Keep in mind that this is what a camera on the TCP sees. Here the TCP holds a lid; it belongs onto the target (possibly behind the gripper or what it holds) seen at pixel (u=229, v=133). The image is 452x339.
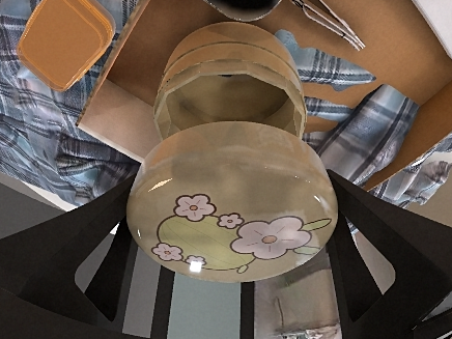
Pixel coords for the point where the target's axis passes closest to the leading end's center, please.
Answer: (227, 195)
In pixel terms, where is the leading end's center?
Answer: (232, 202)
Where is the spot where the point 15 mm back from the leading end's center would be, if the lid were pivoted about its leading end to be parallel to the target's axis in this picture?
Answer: (231, 237)
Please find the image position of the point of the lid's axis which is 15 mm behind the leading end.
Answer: (232, 232)
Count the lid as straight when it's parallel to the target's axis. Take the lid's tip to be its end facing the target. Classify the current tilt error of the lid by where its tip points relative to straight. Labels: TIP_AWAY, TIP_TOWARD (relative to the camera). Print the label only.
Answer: TIP_AWAY
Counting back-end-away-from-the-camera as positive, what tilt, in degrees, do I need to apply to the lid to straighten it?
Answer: 14 degrees
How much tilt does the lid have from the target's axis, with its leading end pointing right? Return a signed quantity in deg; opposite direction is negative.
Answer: -1
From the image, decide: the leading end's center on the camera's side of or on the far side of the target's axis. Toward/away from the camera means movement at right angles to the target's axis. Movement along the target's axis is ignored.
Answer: Far side
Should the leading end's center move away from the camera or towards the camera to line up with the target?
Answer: Towards
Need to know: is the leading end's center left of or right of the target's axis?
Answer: Right
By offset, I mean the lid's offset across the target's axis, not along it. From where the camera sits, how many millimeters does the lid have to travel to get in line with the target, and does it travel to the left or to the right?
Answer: 1.9 mm, to the left
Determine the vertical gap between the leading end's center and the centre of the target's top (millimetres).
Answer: 32.2
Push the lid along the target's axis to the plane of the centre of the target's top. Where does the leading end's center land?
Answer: (233, 141)
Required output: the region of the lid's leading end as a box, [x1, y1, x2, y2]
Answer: [136, 121, 327, 251]
